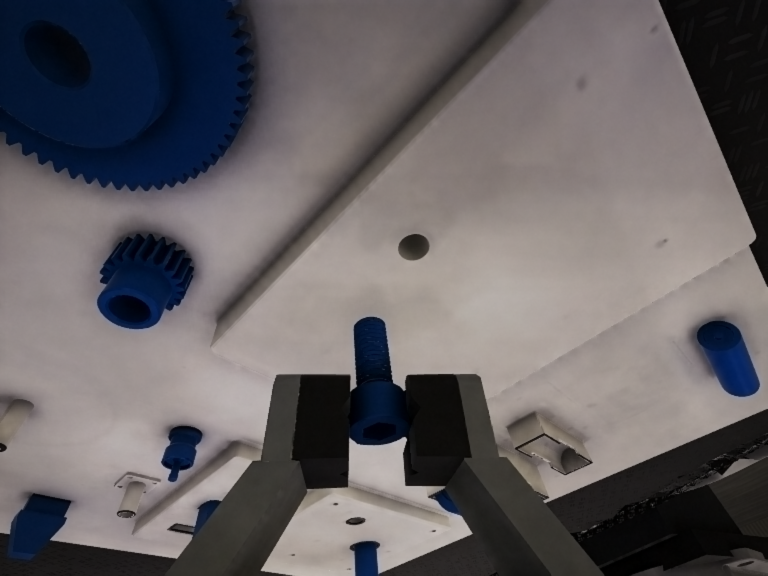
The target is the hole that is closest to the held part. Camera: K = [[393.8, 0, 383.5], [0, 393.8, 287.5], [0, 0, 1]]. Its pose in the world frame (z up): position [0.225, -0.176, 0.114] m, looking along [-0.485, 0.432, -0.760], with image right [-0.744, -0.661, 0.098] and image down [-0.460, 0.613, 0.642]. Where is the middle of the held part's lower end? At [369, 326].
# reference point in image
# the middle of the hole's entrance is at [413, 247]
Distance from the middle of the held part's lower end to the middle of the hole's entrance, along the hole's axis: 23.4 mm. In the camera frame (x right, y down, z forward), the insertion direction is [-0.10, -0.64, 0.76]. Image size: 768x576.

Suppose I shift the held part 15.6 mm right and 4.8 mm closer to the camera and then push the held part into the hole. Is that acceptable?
Not yet. Tilt the held part's rear end 3.2 degrees closer to the camera, pivoting on its leading end. Then make that move, and slide it straight in.
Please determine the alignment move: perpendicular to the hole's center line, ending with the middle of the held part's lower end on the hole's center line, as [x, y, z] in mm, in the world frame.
[-6.3, -15.1, 0.0]
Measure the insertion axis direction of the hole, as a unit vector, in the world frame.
[0.00, 0.00, -1.00]
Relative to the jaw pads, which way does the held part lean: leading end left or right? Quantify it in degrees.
left, 3.1 degrees
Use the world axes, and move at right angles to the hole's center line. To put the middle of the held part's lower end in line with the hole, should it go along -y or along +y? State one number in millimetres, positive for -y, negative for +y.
15.1
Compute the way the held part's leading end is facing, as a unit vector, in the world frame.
[0.04, -0.04, -1.00]
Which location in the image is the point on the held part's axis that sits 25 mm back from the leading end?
[377, 417]
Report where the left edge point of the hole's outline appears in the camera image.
[398, 250]
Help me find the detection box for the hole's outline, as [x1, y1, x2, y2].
[398, 234, 429, 260]
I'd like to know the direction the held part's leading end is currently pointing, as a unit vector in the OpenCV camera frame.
[-0.10, -0.68, 0.72]
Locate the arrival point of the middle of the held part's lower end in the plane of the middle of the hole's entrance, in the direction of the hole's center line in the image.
[363, 270]
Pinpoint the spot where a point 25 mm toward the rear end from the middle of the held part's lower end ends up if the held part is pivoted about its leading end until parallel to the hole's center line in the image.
[378, 414]
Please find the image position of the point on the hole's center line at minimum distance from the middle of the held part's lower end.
[428, 302]
